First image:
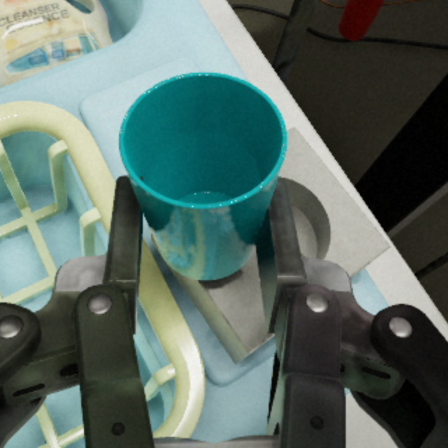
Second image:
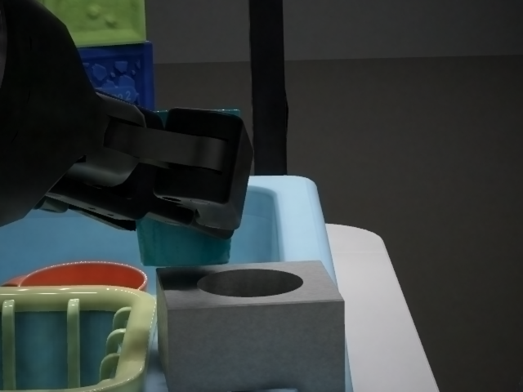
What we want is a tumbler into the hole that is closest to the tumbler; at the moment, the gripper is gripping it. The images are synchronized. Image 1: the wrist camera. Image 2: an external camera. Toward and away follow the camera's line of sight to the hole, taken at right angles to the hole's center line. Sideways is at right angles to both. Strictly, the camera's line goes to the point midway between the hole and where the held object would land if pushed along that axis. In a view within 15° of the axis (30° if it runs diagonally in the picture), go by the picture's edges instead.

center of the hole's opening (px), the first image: x=276, y=228
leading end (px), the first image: x=207, y=235
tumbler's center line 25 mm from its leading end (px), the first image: x=205, y=194
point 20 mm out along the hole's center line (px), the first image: x=288, y=207
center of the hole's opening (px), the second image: x=250, y=282
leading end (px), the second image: x=185, y=264
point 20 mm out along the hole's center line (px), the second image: x=249, y=226
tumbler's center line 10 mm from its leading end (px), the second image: x=184, y=235
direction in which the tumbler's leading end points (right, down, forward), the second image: [0.03, 1.00, 0.02]
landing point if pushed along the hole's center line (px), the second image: x=185, y=278
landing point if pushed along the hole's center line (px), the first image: x=205, y=239
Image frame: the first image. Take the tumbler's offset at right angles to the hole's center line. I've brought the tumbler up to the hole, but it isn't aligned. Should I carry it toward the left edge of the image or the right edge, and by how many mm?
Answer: The right edge, 19.0 mm
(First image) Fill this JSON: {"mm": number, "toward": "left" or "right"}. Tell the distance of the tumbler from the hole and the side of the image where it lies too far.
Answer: {"mm": 19.0, "toward": "left"}
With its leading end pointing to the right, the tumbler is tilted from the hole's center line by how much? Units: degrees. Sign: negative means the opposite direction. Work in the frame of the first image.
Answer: 9.6
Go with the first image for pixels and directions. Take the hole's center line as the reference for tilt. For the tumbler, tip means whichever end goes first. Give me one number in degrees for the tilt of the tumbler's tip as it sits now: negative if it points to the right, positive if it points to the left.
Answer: -9.6°
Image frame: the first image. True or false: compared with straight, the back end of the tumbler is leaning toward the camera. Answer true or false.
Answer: false
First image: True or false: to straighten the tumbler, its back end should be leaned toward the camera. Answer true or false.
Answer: true
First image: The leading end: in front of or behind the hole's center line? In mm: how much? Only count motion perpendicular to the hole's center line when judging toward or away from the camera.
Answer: 13.7 mm in front
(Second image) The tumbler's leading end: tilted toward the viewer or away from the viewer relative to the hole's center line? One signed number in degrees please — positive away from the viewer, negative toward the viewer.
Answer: -11.7
